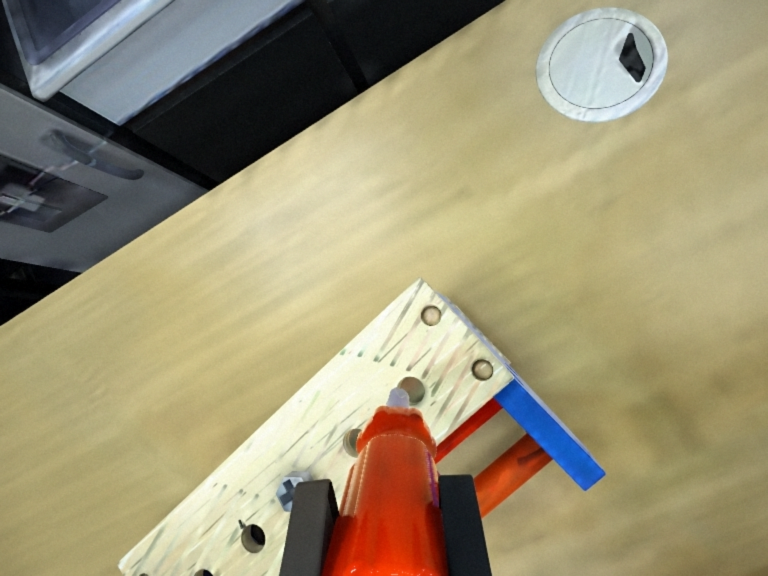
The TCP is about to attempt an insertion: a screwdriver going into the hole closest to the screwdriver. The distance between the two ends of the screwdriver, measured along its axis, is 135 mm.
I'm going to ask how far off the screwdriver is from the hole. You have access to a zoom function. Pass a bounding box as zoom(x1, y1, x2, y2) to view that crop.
zoom(340, 340, 440, 440)
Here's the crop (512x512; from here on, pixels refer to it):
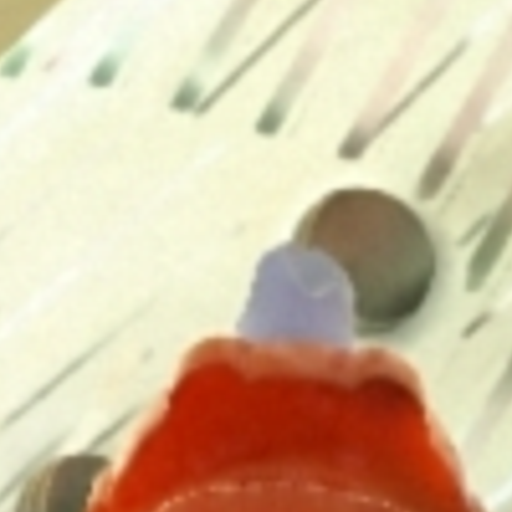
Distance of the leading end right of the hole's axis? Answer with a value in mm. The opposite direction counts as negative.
-0.3
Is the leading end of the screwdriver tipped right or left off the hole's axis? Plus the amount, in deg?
left, 13 degrees
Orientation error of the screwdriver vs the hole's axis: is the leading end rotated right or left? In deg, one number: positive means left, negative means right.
13
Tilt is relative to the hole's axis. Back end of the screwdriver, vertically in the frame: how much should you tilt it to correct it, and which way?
10°, up
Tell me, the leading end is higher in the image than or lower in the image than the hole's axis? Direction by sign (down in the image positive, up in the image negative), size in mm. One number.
-2.6
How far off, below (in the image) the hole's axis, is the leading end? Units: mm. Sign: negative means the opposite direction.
-2.6
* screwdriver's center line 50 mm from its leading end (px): (291, 481)
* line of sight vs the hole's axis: 13 degrees
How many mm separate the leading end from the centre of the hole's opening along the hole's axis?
Can't tell exactly from nearly end-on: about 13 to 38 mm. A look from the side would help.
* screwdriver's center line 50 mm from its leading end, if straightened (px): (129, 351)
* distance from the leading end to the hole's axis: 2.6 mm
